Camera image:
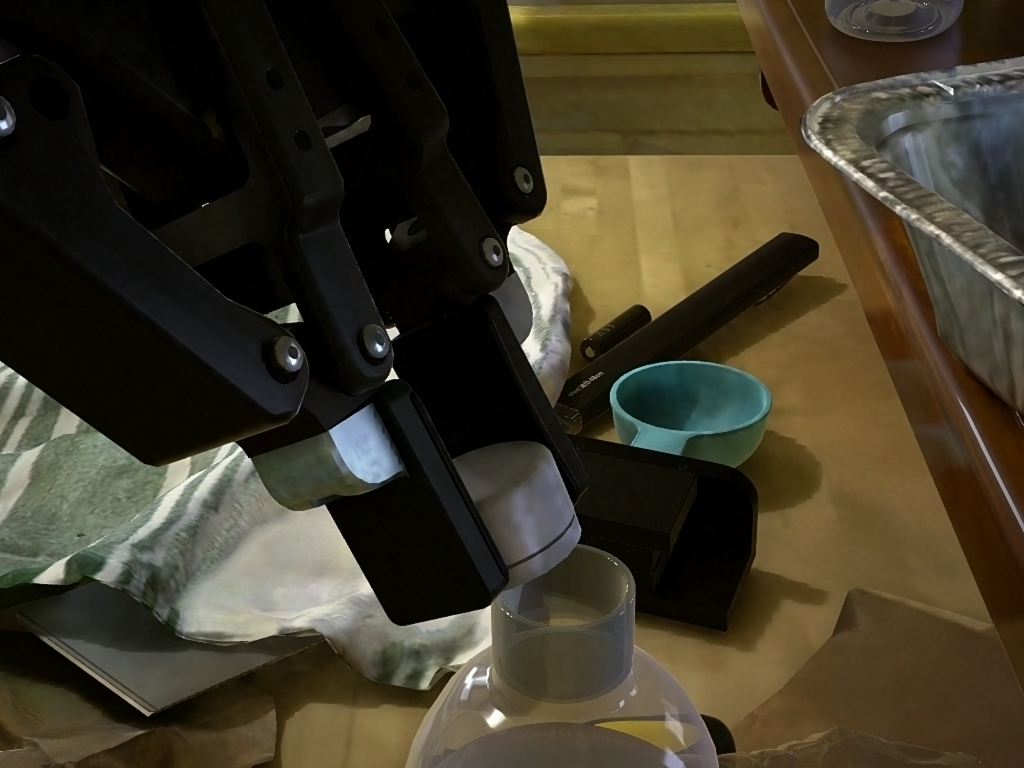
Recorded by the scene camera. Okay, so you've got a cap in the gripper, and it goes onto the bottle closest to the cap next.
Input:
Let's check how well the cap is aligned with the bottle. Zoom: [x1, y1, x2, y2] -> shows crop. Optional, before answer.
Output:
[290, 258, 800, 768]
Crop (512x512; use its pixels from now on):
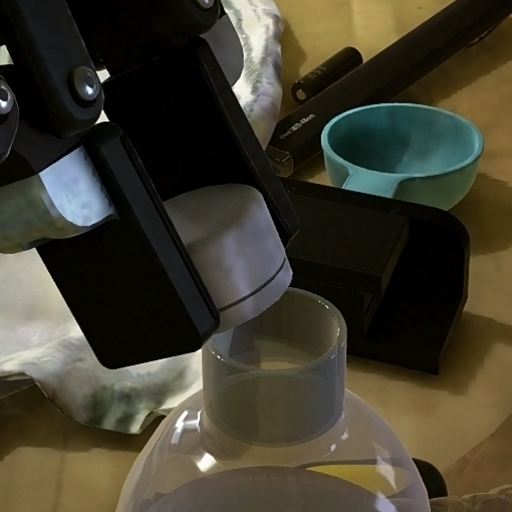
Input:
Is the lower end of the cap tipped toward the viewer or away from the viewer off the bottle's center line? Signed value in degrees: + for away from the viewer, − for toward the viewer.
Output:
-11.1
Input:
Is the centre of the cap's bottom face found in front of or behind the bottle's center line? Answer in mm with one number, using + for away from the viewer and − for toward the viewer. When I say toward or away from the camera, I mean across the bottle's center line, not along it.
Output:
-12.1
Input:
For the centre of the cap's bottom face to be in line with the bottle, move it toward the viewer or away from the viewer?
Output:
away
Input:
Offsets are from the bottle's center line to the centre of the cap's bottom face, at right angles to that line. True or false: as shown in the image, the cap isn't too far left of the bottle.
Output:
False
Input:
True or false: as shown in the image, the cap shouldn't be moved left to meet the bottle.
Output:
True
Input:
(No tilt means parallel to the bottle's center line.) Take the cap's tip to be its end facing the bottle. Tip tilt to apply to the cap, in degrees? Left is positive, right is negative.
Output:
+19.5°
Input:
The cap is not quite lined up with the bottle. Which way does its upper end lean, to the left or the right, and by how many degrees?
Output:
To the left, 19.5°
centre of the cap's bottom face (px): [217, 299]
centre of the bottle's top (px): [274, 327]
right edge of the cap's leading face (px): [294, 274]
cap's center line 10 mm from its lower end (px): [196, 246]
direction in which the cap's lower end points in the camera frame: [0.34, 0.90, 0.28]
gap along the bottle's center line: 14.6 mm
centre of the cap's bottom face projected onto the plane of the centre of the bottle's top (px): [218, 371]
